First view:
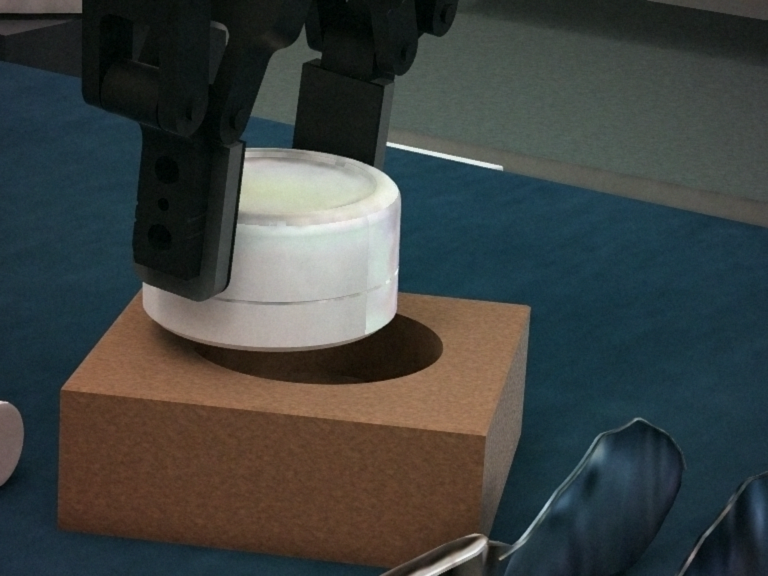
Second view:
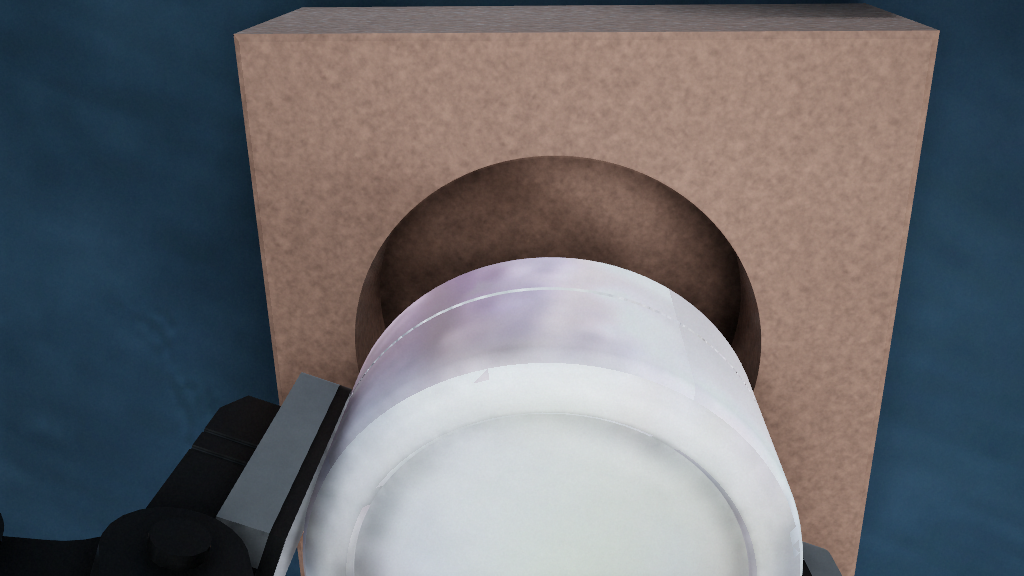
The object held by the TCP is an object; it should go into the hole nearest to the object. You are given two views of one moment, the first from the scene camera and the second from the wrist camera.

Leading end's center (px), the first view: (269, 310)
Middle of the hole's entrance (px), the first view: (315, 340)
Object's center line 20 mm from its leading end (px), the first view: (271, 229)
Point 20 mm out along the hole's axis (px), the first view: (319, 259)
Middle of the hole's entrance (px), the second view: (555, 353)
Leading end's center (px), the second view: (551, 440)
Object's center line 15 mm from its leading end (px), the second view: (550, 502)
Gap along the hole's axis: 6 mm
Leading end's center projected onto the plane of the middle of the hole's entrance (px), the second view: (552, 419)
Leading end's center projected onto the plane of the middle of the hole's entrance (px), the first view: (268, 334)
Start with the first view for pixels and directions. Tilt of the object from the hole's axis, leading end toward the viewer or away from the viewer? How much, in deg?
1° away
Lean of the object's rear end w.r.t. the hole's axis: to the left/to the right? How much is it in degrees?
1° left
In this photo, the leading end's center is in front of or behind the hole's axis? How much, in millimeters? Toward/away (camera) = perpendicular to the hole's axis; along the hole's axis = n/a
2 mm behind
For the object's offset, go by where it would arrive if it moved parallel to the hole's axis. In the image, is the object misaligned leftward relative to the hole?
Yes
